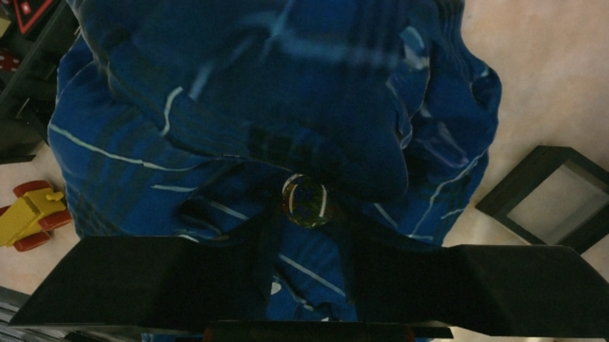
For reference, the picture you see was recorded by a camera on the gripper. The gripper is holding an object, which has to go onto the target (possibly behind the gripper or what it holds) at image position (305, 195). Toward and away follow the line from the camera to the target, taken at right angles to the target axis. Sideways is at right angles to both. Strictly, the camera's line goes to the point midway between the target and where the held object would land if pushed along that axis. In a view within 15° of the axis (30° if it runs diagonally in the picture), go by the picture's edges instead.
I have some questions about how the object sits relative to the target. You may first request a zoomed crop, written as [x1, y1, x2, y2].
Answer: [270, 130, 380, 240]
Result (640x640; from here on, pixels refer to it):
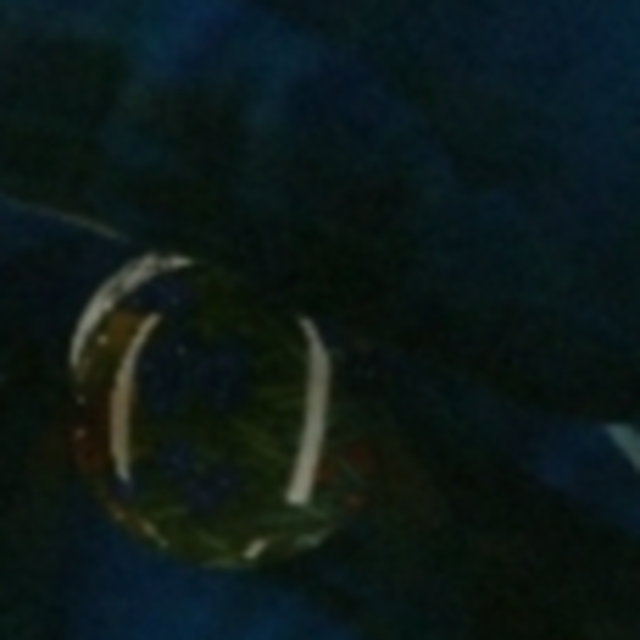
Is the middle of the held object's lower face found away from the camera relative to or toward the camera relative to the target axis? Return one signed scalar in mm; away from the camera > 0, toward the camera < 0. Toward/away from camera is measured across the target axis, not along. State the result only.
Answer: -1.8
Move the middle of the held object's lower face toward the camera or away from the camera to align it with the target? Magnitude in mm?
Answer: Away, 1.8 mm
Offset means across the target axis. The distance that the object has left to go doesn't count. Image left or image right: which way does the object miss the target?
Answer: Image right
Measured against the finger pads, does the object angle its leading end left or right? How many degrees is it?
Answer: Unclear from this view: probably between 14° left and 29° right. A closer look or another angle would help.
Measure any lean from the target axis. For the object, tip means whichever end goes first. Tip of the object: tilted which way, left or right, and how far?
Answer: 7° to the left
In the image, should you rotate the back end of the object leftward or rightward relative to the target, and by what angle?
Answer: Leftward, 7°
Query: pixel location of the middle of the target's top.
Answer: x=207, y=381
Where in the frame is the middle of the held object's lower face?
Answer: x=228, y=413
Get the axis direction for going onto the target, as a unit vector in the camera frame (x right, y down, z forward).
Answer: [0.15, -0.19, 0.97]
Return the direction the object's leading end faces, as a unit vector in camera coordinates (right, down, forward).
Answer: [0.02, -0.20, 0.98]
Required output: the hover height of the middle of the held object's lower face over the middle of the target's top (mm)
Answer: 12.7 mm
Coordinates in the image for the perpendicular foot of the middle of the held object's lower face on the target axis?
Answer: x=193, y=411
